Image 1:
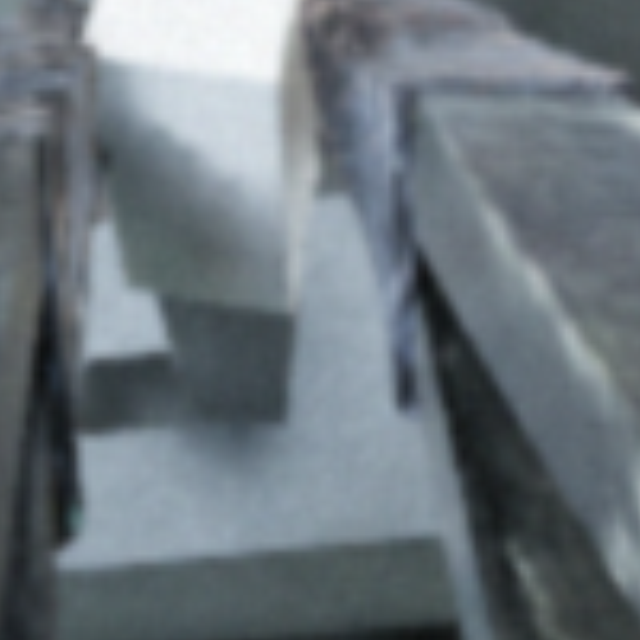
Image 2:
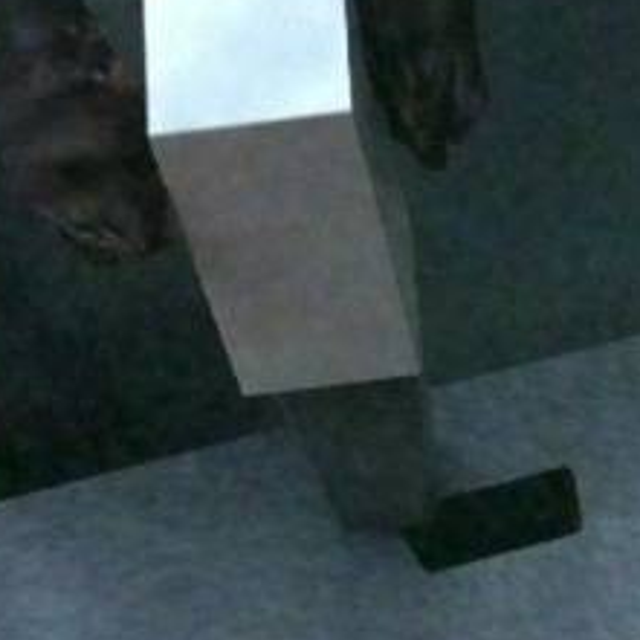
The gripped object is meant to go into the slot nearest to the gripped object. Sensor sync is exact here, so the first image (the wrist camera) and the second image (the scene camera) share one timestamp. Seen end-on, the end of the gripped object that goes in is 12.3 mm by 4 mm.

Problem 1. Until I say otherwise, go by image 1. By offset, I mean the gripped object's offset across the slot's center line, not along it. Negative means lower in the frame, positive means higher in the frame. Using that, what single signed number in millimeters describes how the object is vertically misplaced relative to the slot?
-1.6 mm
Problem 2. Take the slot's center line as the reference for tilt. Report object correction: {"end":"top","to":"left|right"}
{"end":"top","to":"left"}
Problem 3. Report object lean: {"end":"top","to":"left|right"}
{"end":"top","to":"right"}
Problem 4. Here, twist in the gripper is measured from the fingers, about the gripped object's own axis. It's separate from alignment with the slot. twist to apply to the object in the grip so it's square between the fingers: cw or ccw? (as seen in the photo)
ccw
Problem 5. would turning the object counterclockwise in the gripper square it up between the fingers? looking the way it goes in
yes
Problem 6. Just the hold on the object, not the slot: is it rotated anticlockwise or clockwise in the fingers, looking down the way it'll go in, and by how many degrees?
Clockwise, 15°
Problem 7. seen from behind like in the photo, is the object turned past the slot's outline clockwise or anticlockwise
clockwise
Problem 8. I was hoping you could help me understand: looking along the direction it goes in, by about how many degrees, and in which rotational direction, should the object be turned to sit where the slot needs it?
13° counterclockwise
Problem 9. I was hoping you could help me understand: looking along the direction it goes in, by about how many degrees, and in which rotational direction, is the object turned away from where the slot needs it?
13° clockwise
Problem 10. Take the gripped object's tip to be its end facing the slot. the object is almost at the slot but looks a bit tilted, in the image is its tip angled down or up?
its tip is angled down.
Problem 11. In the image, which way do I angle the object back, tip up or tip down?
Tip up
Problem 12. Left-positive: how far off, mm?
-8.0 mm
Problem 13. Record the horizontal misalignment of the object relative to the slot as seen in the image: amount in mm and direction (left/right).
8.0 mm right
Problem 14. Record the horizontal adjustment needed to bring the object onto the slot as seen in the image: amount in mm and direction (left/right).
8.0 mm left
